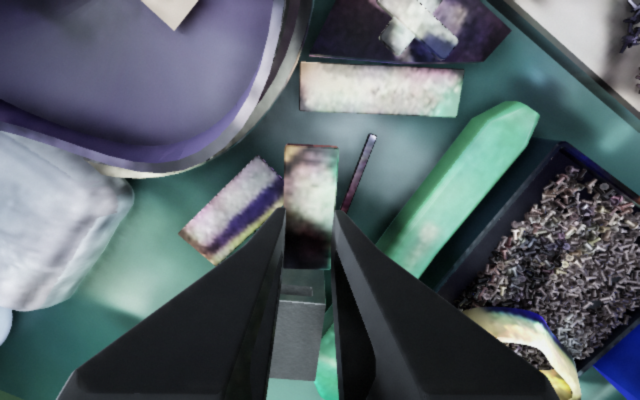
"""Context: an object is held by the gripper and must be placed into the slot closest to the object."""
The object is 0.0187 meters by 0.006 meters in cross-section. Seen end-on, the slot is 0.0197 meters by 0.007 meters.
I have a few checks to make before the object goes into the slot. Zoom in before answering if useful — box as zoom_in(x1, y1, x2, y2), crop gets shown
zoom_in(170, 100, 410, 340)
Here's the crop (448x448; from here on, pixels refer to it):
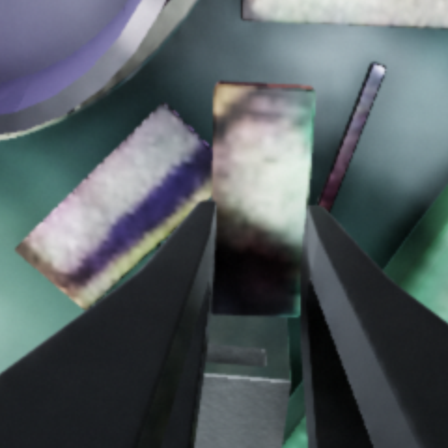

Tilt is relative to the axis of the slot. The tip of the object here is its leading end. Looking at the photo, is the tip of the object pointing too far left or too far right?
It's pointing too far right.

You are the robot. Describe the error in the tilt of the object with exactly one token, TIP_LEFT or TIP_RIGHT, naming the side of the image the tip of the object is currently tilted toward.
TIP_RIGHT

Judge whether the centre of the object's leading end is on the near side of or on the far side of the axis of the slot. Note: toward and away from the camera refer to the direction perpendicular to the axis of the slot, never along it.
near side

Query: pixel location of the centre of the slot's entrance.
(223, 354)

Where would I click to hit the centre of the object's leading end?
(255, 310)

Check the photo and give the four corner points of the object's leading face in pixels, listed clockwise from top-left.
(211, 301), (298, 304), (300, 318), (209, 316)

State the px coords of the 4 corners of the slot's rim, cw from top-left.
(181, 341), (266, 348), (266, 367), (177, 359)

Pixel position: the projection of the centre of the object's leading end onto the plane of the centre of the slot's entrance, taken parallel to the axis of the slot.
(248, 369)

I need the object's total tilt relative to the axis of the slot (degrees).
3 degrees
